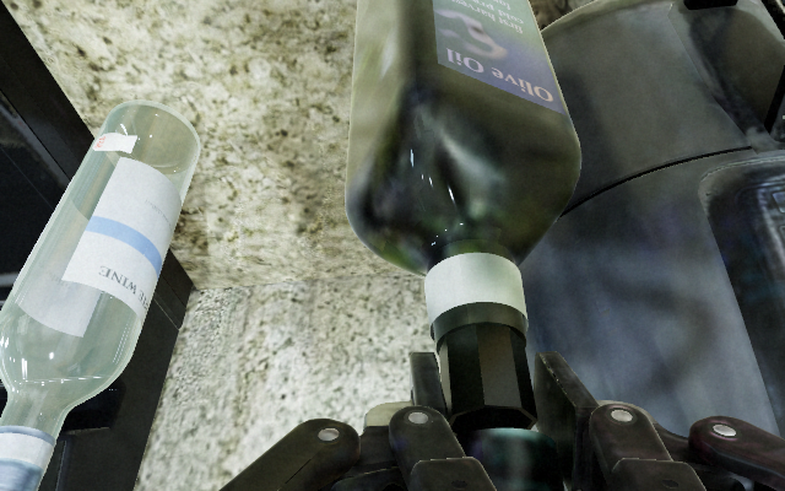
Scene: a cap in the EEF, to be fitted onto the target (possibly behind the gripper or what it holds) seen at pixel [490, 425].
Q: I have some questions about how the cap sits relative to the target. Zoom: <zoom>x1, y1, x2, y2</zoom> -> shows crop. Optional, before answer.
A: <zoom>390, 311, 570, 491</zoom>
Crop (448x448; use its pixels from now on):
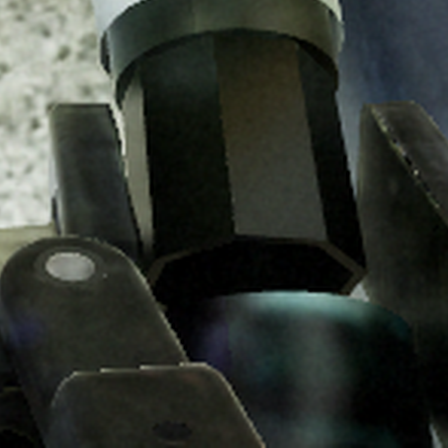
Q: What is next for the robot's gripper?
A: Shift the cap 5.6 mm away from the camera. Then slide it straight on.
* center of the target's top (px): (249, 284)
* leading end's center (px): (261, 348)
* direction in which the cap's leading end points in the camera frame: [0.00, -0.77, 0.64]
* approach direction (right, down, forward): [-0.01, -0.75, 0.66]
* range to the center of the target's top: 16.7 cm
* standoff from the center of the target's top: 9.4 mm
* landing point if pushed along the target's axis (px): (250, 263)
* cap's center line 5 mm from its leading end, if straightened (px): (267, 397)
